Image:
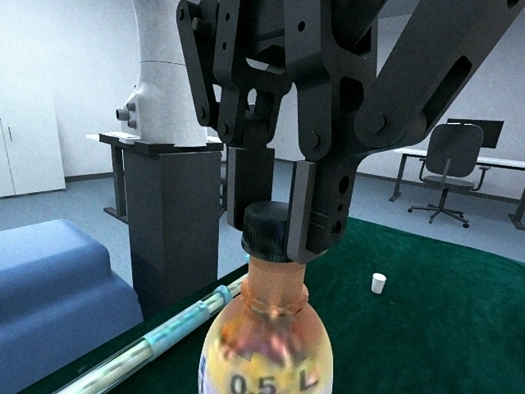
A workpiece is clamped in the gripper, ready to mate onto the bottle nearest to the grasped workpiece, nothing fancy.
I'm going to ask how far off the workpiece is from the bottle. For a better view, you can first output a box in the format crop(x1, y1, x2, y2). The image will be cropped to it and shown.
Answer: crop(220, 190, 330, 300)
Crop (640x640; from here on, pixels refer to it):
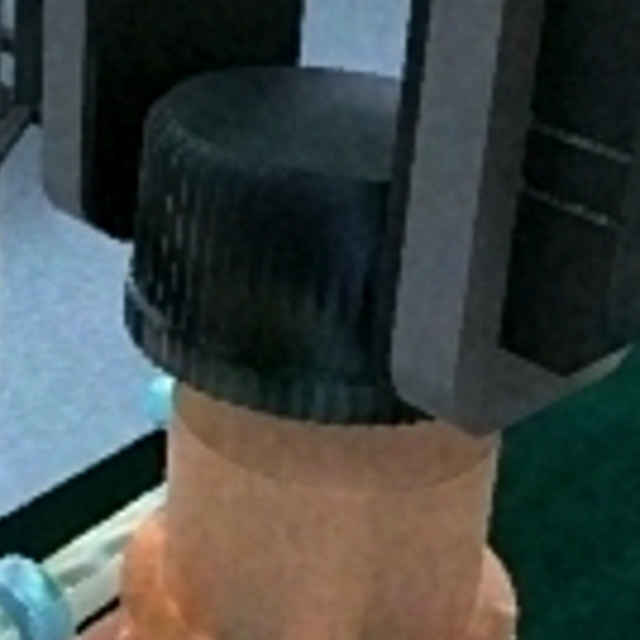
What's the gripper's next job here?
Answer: Shift the workpiece 0.002 m right and 0.004 m to the near side. Then guide it straight on.
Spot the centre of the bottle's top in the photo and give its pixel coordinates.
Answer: [335, 397]
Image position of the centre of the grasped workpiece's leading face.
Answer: [319, 328]
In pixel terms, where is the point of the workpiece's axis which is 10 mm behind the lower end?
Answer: [334, 205]
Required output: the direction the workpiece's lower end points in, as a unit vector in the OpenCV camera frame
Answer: [-0.10, 0.96, 0.25]
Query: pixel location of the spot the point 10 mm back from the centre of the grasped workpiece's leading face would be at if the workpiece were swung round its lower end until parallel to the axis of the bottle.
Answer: [330, 207]
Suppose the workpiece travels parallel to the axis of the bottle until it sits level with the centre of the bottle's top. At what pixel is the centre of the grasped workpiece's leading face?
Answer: [314, 370]
